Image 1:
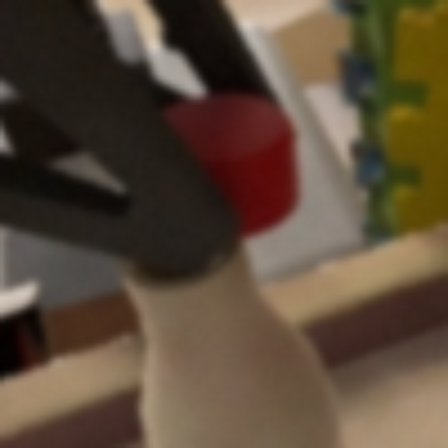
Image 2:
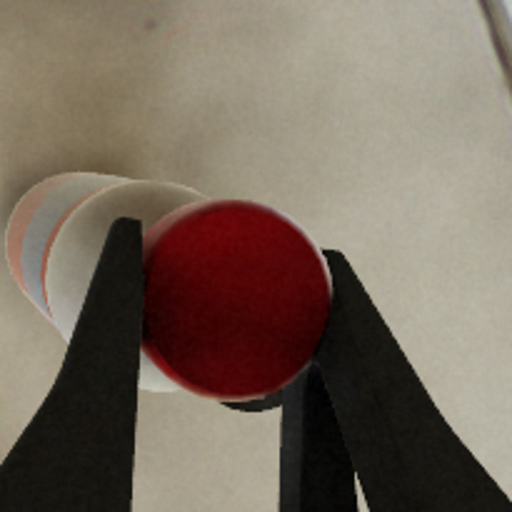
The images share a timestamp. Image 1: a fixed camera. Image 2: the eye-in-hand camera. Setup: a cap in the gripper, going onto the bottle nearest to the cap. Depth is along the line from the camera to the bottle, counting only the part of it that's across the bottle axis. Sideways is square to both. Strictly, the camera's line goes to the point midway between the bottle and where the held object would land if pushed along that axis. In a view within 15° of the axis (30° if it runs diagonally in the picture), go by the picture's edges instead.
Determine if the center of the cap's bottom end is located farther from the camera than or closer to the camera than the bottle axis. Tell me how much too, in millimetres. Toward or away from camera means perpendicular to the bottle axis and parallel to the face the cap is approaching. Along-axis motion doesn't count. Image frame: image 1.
3.8 mm farther
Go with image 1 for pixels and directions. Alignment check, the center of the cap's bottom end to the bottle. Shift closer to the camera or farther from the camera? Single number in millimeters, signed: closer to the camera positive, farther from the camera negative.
3.8
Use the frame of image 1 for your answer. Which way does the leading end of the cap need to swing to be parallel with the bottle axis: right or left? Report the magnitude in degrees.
8° right
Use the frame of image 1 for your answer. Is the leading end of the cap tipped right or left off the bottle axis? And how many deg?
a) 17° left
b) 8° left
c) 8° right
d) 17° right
b
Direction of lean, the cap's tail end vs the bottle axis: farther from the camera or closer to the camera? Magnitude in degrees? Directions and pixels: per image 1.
6° farther
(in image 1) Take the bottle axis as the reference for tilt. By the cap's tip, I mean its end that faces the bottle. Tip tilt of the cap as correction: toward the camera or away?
As correction, the tip should be tilted 6° away from the camera.
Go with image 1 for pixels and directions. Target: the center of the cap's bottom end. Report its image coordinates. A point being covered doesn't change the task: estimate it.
(227, 197)
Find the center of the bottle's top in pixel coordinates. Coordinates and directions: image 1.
(179, 242)
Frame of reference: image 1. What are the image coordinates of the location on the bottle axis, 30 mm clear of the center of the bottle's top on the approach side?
(127, 101)
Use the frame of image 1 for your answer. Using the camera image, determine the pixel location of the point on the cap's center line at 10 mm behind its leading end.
(221, 147)
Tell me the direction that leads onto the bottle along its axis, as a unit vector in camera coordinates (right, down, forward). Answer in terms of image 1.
[0.08, 0.73, 0.68]
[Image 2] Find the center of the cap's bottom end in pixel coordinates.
(216, 293)
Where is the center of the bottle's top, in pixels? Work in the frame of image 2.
(260, 339)
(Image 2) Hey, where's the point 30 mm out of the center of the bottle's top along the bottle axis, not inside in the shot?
(360, 391)
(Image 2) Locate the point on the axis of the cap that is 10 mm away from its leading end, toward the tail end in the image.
(231, 299)
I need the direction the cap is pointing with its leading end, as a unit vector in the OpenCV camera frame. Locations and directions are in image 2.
[-0.17, 0.01, 0.99]
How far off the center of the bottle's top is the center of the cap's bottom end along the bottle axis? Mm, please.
3.2 mm
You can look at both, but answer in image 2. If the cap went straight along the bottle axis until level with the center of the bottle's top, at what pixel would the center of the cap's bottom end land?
(208, 290)
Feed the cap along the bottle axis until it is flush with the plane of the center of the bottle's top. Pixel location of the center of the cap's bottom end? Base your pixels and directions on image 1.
(231, 210)
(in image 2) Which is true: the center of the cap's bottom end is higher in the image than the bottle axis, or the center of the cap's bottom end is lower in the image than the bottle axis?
higher
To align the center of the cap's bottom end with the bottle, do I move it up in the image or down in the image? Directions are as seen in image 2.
down
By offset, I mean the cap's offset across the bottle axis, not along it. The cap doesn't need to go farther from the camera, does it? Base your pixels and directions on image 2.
Yes, it does.
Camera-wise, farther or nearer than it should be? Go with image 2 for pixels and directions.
Nearer
